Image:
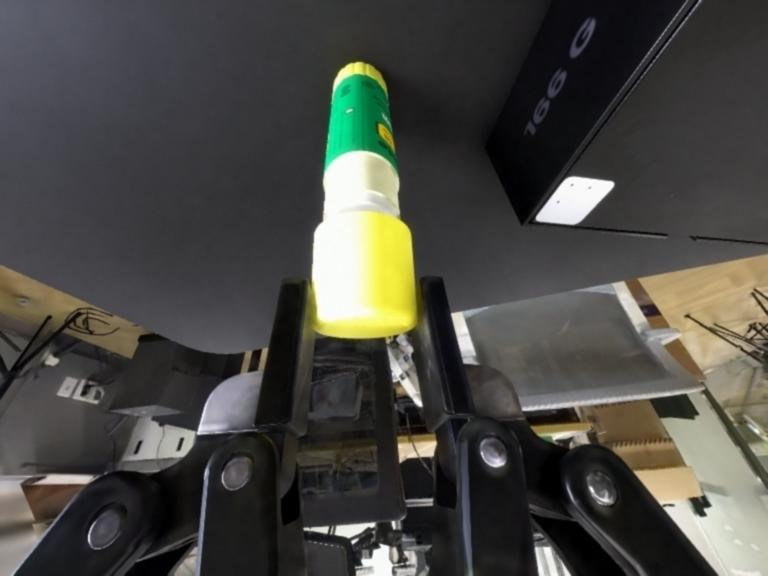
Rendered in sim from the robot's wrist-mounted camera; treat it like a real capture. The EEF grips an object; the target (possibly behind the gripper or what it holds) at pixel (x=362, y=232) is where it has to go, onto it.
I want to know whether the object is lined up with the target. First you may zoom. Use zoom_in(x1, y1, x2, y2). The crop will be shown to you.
zoom_in(240, 100, 500, 360)
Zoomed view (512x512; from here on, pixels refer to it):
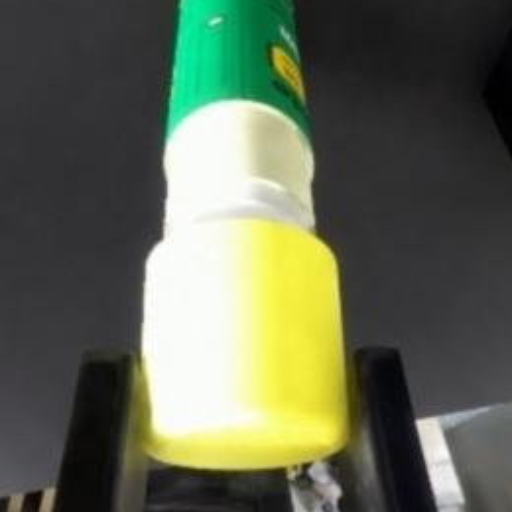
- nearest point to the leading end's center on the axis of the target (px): (241, 286)
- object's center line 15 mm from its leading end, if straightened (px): (244, 348)

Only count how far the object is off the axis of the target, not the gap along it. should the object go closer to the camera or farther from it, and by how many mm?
farther from the camera, 3 mm

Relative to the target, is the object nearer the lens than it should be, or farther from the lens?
Nearer
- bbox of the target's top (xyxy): [168, 201, 312, 307]

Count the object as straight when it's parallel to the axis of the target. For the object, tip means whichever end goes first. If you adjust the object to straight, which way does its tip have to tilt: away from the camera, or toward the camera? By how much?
Away from the camera, 14 degrees
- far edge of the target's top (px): (241, 307)
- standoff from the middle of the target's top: 0.006 m
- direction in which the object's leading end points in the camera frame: [-0.04, -0.93, 0.36]
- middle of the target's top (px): (241, 260)
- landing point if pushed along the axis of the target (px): (242, 248)
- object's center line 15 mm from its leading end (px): (244, 360)
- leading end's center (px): (242, 275)
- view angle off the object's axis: 59 deg
